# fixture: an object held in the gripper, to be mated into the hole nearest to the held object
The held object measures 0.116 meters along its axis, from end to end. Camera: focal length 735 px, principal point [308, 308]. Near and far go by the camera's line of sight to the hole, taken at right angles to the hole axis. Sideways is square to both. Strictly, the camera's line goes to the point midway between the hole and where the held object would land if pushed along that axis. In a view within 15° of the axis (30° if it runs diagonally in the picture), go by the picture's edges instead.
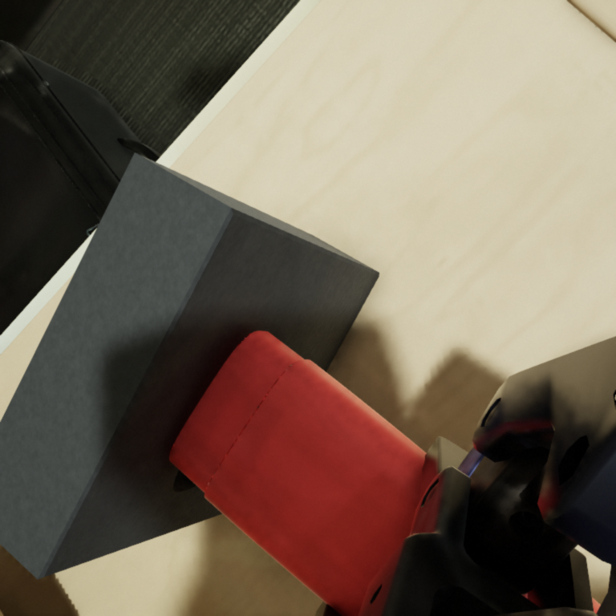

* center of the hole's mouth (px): [220, 424]
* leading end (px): [218, 395]
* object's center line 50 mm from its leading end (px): [374, 526]
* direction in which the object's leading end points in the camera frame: [-0.76, -0.57, 0.33]
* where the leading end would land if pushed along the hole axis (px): [210, 389]
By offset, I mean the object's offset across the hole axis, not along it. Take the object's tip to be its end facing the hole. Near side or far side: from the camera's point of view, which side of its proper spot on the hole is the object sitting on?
Near side
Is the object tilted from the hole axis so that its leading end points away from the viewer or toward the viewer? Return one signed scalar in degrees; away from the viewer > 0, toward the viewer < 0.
-4
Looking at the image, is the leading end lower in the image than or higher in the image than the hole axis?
higher
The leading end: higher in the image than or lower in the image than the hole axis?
higher
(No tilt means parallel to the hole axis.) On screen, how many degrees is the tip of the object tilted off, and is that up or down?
4°, up
